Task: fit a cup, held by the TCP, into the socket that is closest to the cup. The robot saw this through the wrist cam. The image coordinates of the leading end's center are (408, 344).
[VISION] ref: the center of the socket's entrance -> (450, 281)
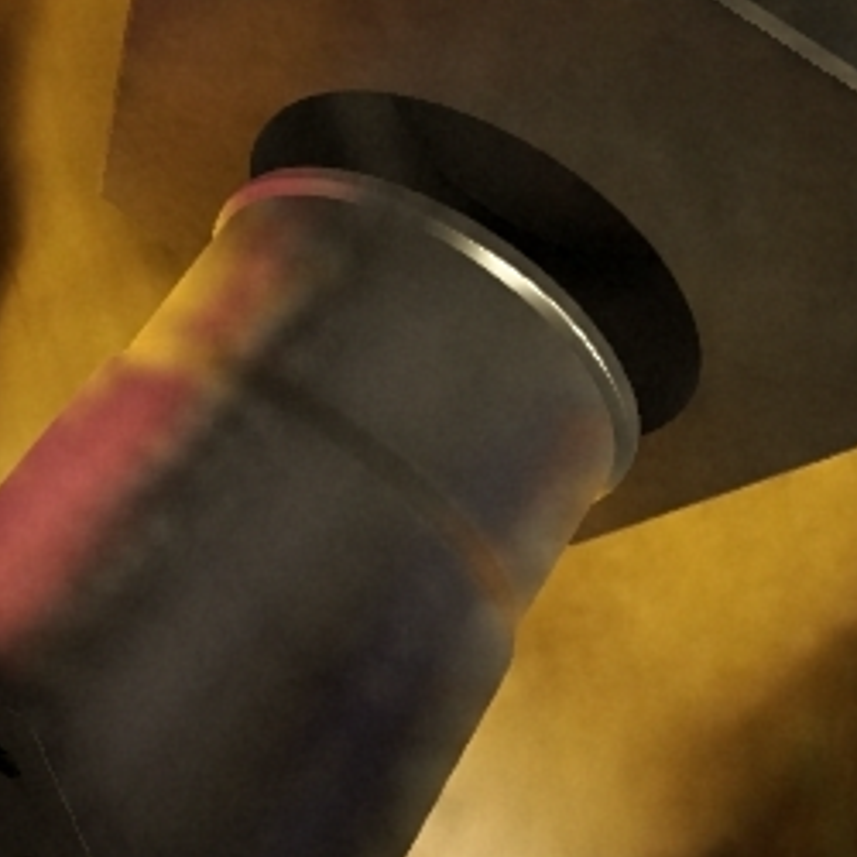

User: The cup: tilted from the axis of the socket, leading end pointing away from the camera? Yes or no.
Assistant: Yes
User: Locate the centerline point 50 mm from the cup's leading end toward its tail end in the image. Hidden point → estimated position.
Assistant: (169, 692)
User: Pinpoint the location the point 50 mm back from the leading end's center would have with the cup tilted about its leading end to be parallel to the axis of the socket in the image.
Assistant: (171, 697)
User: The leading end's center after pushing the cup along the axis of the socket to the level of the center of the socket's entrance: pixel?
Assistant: (445, 290)
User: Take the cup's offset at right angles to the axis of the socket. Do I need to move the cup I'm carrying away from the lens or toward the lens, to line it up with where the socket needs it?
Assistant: I need to move it toward the lens.
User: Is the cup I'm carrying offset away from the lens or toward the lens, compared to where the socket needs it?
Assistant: It's offset away from the lens.
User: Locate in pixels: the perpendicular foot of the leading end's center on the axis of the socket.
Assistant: (413, 336)
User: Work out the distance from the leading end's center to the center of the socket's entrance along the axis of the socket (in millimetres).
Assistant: 9.6 mm
